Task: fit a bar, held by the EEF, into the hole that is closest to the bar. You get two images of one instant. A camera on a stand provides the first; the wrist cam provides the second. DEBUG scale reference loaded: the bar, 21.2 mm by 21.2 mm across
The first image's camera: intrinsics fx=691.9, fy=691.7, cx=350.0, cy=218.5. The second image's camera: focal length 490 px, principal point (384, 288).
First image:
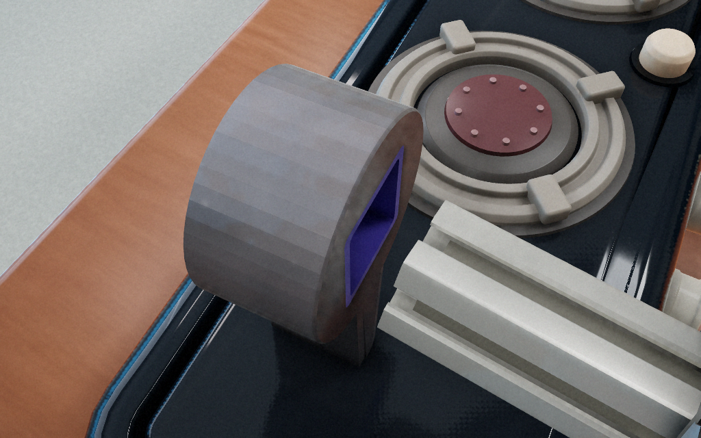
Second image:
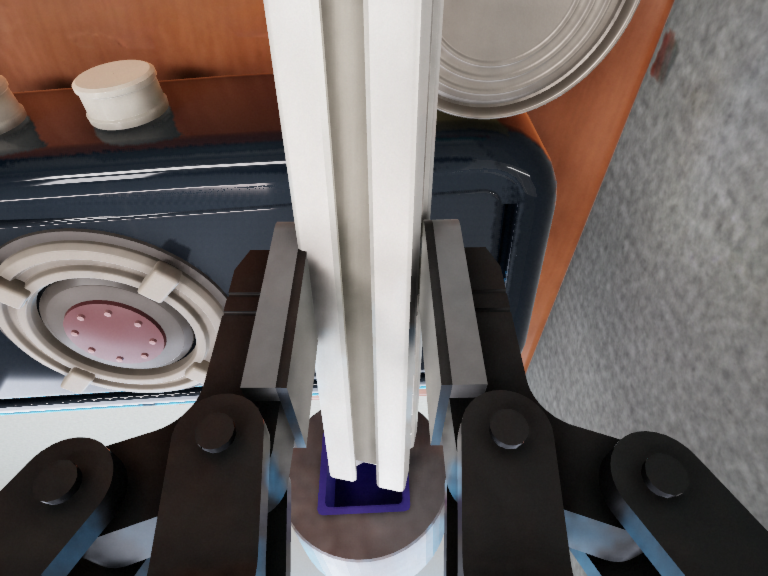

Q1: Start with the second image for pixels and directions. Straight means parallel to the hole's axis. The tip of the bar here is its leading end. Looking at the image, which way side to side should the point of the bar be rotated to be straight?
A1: Right

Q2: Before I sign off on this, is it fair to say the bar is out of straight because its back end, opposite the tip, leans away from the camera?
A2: Yes

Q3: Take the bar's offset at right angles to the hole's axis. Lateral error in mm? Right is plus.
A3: 4.1 mm

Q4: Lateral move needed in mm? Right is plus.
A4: -4.1 mm

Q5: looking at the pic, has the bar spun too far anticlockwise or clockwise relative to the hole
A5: clockwise

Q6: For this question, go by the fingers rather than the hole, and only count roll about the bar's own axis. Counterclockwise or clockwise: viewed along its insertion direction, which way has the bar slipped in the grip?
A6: It has slipped clockwise in the grip.

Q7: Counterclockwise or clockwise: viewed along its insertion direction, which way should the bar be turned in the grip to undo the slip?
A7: It should be turned counterclockwise in the grip.
